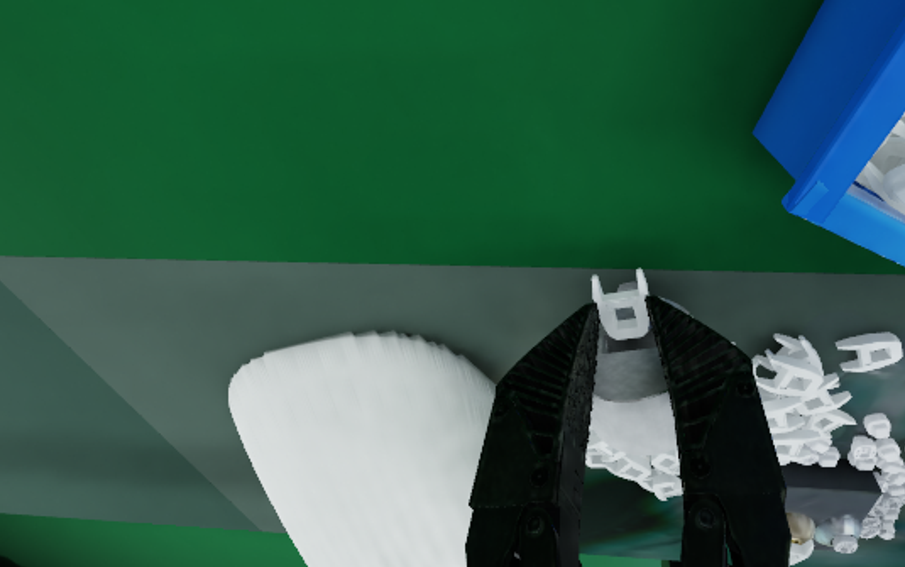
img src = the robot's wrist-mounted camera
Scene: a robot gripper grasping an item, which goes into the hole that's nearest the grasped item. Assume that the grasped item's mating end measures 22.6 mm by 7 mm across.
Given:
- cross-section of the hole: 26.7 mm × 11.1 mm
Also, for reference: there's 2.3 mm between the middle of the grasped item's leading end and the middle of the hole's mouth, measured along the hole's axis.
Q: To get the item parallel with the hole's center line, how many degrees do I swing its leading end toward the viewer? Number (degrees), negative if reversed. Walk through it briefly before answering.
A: Leading end at (629, 334)
20 mm back along its center line: (621, 295)
If it were straight, that would be at (620, 300)
The difference has a component of 4.9 px away from the viewer
At about 1.55 px/mm, that's 4.9 / 1.55 = 3.2 mm
Its rear end leans asin(3.2 / 20) = 9° that way, so its leading end points toward the viewer
Final answer: -9
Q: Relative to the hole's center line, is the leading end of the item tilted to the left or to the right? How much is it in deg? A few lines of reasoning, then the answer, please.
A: Leading end at (629, 334)
20 mm back along its center line: (621, 295)
If it were straight, that would be at (620, 300)
The difference has a component of 2.0 px to the right
At about 2.39 px/mm, that's 2.0 / 2.39 = 0.8 mm
Its rear end leans asin(0.8 / 20) = 2° that way, so its leading end points to the left
Final answer: 2° left
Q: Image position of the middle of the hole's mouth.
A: (631, 340)
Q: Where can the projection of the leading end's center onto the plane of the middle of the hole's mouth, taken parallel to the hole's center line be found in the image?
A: (630, 338)
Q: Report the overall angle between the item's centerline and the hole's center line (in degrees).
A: 9
